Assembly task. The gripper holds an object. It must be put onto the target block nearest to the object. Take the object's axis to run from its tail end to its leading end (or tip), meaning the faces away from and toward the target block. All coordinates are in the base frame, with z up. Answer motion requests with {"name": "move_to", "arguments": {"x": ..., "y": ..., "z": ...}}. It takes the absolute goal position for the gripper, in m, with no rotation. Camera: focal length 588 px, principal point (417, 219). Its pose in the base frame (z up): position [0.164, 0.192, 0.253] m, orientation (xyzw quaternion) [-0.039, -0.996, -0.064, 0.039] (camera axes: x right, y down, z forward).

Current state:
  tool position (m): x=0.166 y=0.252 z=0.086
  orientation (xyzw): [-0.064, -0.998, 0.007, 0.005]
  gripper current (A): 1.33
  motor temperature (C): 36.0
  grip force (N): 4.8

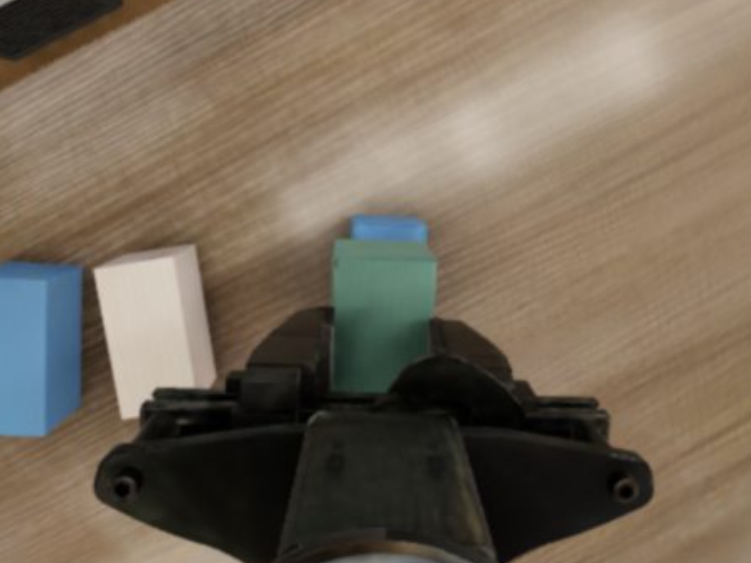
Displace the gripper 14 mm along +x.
{"name": "move_to", "arguments": {"x": 0.180, "y": 0.252, "z": 0.086}}
